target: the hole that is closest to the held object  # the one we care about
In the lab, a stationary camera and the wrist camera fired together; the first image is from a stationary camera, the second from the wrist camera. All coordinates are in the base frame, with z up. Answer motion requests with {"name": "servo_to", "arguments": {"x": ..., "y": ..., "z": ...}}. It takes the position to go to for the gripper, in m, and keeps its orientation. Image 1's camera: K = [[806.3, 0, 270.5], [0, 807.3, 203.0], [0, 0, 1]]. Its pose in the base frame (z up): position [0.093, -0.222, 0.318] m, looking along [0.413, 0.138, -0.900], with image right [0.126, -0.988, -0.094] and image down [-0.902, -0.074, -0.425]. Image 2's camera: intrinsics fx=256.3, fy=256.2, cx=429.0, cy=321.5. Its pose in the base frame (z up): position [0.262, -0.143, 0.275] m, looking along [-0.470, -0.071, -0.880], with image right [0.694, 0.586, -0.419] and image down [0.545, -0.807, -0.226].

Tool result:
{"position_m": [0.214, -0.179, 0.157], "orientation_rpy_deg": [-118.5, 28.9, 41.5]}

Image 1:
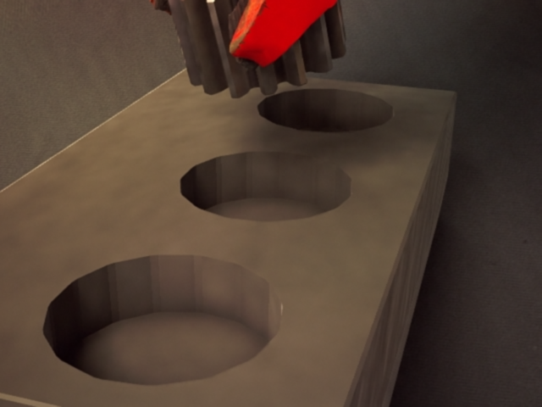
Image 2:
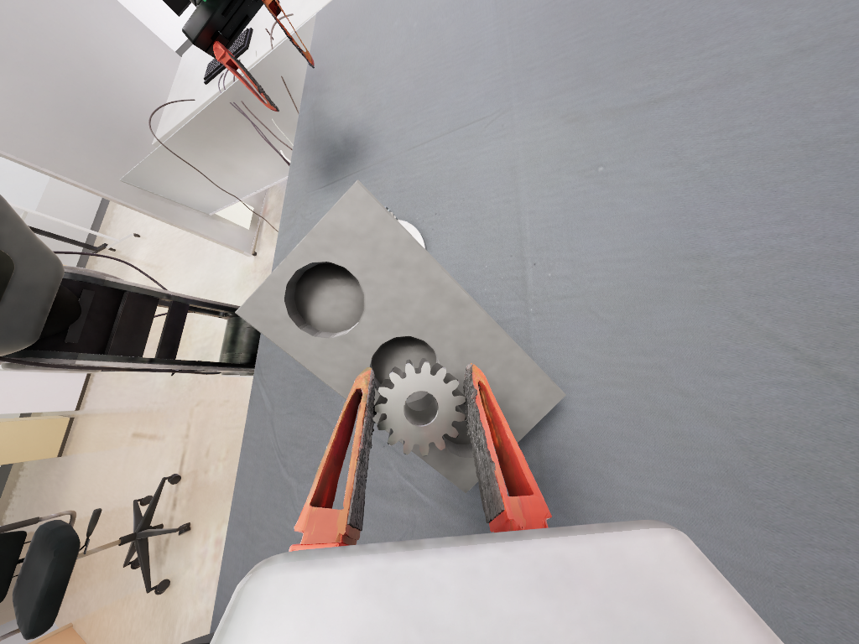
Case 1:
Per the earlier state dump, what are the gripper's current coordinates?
[0.214, -0.179, 0.157]
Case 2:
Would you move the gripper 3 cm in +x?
{"name": "servo_to", "arguments": {"x": 0.244, "y": -0.179, "z": 0.157}}
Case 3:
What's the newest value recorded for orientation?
[-118.5, 28.9, 41.5]
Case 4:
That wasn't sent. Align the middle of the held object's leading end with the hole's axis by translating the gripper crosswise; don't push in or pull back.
{"name": "servo_to", "arguments": {"x": 0.208, "y": -0.180, "z": 0.162}}
